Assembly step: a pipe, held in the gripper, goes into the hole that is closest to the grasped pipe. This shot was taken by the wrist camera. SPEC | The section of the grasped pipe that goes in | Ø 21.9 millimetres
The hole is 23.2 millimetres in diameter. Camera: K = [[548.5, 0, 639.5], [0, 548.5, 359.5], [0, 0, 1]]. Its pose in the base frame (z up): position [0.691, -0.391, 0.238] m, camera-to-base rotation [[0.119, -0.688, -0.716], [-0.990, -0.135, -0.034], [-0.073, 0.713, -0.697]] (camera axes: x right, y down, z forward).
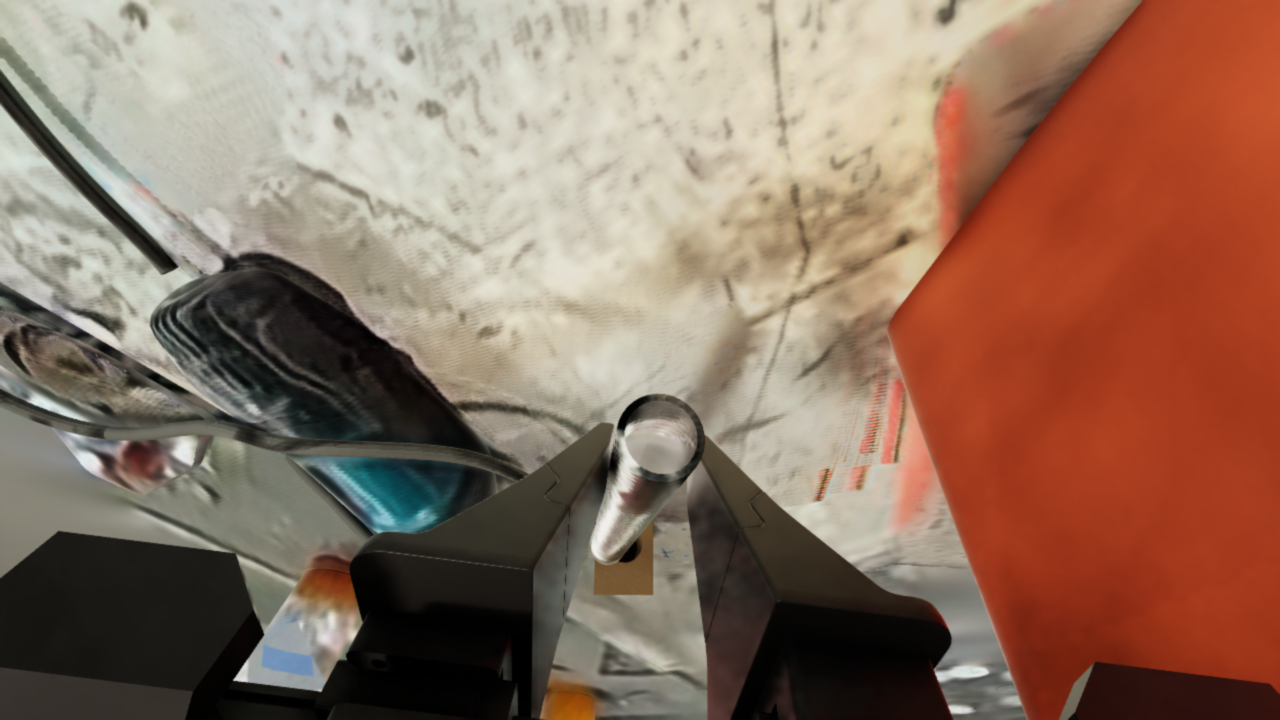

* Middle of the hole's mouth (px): [625, 544]
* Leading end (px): [607, 546]
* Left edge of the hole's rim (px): [607, 544]
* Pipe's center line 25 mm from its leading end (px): [610, 542]
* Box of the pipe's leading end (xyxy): [591, 529, 624, 564]
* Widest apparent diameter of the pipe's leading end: 36 px
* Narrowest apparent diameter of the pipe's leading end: 33 px
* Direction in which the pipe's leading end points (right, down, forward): [-0.10, 0.41, 0.90]
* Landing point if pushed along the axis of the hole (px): [607, 548]
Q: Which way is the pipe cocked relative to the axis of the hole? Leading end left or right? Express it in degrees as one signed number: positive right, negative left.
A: -1
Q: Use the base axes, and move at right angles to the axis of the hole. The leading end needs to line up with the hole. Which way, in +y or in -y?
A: -y
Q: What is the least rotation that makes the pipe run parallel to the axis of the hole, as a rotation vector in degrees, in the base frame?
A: [0, -2, 1]
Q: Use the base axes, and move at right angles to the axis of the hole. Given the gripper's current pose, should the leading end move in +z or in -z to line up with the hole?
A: -z
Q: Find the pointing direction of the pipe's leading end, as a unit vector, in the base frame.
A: [-0.94, 0.02, -0.33]
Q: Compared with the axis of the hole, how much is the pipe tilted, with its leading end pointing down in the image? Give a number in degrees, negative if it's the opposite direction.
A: 2
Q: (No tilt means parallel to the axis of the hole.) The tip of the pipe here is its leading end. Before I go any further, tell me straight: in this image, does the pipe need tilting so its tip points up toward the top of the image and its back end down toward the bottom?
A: Yes
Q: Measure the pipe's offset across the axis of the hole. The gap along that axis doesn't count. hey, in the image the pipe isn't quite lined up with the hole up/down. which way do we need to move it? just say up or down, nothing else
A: up
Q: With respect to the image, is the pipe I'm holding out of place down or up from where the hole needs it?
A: down
